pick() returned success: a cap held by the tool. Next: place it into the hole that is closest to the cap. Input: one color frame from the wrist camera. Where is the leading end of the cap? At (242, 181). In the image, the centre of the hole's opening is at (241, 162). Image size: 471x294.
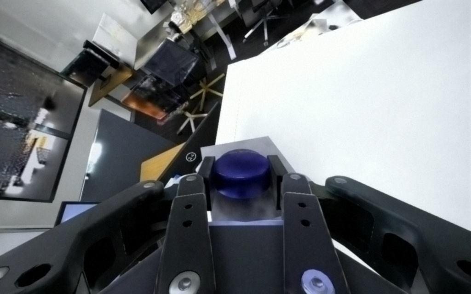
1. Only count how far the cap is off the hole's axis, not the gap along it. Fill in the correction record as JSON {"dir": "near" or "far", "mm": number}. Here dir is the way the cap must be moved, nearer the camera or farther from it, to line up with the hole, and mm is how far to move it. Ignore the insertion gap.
{"dir": "far", "mm": 29}

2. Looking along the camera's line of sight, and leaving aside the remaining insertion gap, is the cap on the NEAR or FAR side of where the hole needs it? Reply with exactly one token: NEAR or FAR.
NEAR

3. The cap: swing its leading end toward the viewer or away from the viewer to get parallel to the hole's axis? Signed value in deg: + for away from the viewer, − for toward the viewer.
12.0

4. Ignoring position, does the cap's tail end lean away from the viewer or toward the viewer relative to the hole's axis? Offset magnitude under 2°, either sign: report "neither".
away
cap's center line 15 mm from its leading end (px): (241, 163)
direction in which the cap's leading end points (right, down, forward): [0.04, 0.92, 0.40]
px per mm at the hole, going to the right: 1.1
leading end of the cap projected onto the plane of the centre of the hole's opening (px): (242, 187)
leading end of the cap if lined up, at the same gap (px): (241, 157)
